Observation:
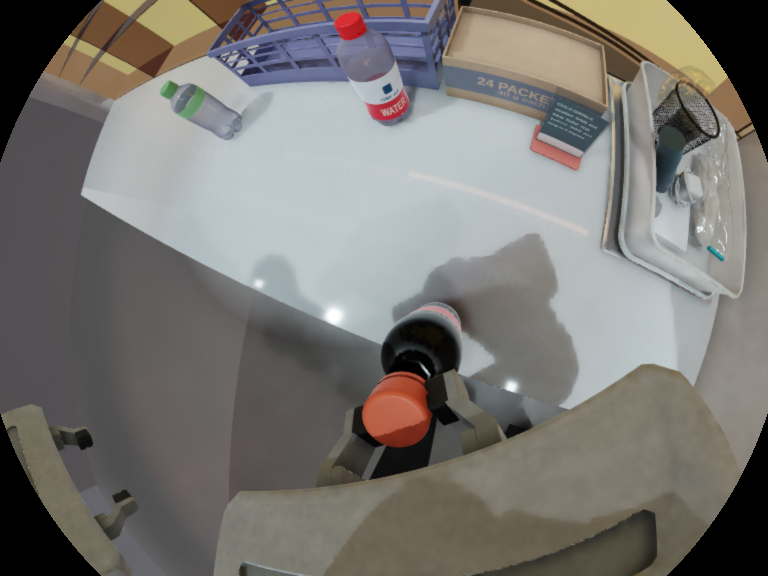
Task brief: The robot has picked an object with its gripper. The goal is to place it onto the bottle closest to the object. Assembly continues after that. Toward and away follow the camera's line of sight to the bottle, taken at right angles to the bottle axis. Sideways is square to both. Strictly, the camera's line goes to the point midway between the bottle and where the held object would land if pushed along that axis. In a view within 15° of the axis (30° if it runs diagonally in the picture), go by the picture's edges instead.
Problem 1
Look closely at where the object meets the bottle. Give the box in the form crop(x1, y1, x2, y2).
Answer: crop(360, 320, 470, 430)
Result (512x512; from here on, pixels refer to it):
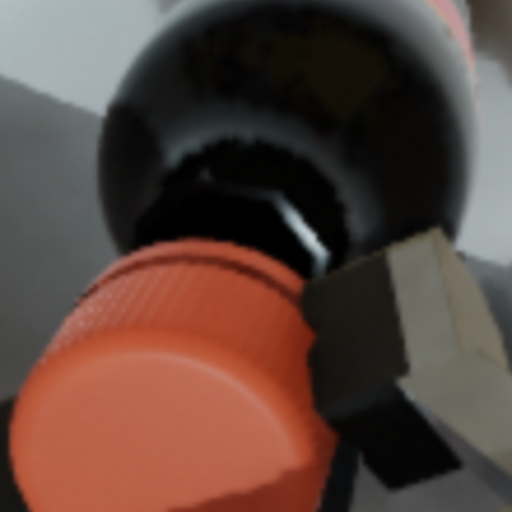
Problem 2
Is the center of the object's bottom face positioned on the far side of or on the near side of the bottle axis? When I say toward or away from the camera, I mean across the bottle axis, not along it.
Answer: Far side
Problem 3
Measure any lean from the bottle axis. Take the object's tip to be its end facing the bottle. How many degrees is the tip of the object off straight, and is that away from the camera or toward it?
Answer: 3°, toward the camera
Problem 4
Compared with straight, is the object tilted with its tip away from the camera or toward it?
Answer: It's tilted with its tip toward the camera.
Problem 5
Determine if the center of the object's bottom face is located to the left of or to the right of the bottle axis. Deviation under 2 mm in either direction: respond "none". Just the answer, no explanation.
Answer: Right
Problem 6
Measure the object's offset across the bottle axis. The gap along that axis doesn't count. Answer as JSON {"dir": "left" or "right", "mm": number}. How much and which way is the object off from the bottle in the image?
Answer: {"dir": "right", "mm": 2.8}
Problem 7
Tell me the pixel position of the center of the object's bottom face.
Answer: (205, 371)
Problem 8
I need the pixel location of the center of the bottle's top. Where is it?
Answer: (226, 276)
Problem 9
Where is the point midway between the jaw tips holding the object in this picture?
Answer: (208, 354)
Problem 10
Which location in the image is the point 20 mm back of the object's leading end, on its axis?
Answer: (161, 466)
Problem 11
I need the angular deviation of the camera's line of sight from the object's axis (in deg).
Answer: 29 degrees
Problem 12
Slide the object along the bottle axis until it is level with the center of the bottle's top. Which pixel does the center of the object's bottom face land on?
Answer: (238, 304)
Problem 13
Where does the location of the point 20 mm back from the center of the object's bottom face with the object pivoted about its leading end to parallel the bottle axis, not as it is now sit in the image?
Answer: (164, 455)
